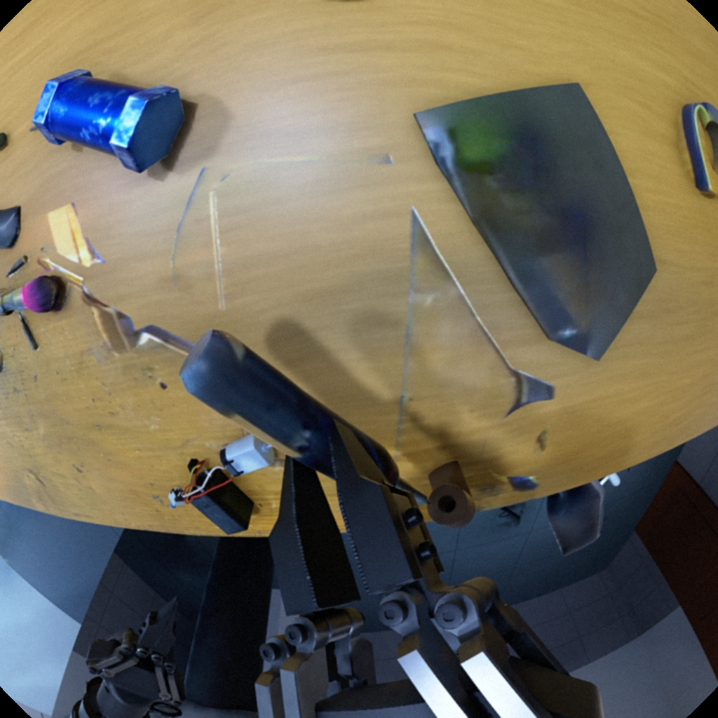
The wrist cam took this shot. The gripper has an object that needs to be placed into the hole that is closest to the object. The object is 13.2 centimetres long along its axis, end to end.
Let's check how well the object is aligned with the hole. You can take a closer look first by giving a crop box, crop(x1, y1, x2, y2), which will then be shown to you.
crop(360, 430, 460, 530)
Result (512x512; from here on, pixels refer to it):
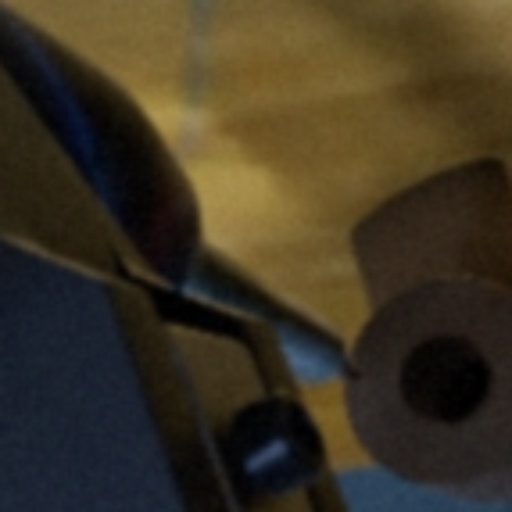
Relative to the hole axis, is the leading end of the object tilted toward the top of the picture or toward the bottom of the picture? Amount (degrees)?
7° down
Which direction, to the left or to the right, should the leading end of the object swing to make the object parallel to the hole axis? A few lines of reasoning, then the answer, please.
Leading end at (357, 376)
30 mm back along its center line: (195, 285)
If it were straight, that would be at (245, 317)
The difference has a component of 51.1 px to the left
At about 10.87 px/mm, that's 51.1 / 10.87 = 4.7 mm
Its back end leans asin(4.7 / 30) = 9° that way, so its leading end points to the right
Answer: Left
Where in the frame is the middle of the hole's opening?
(444, 379)
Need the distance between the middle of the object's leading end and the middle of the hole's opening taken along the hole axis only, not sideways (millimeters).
2.4
